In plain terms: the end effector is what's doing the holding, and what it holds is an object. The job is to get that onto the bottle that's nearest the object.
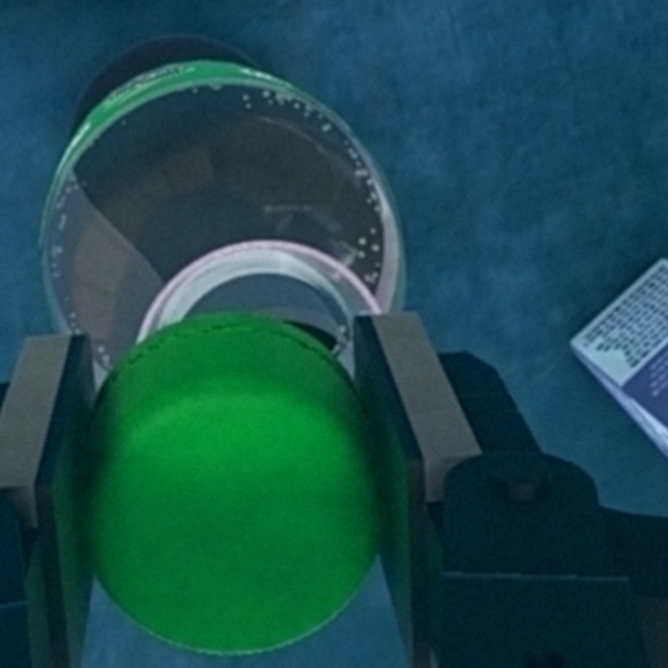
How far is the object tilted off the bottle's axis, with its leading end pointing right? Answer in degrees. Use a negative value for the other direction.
5
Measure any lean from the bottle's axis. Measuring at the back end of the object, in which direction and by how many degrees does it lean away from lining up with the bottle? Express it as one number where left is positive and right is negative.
+5°
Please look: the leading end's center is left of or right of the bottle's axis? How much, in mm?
6.6 mm left
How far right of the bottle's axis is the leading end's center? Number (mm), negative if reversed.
-6.6
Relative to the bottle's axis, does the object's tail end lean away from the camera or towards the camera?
away
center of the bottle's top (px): (280, 413)
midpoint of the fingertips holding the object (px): (228, 430)
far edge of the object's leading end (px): (267, 566)
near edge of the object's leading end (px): (186, 317)
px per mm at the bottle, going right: 8.7
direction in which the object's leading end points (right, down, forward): [-0.03, -0.22, 0.97]
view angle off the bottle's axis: 20°
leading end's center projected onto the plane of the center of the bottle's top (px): (221, 417)
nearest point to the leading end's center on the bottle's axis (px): (290, 440)
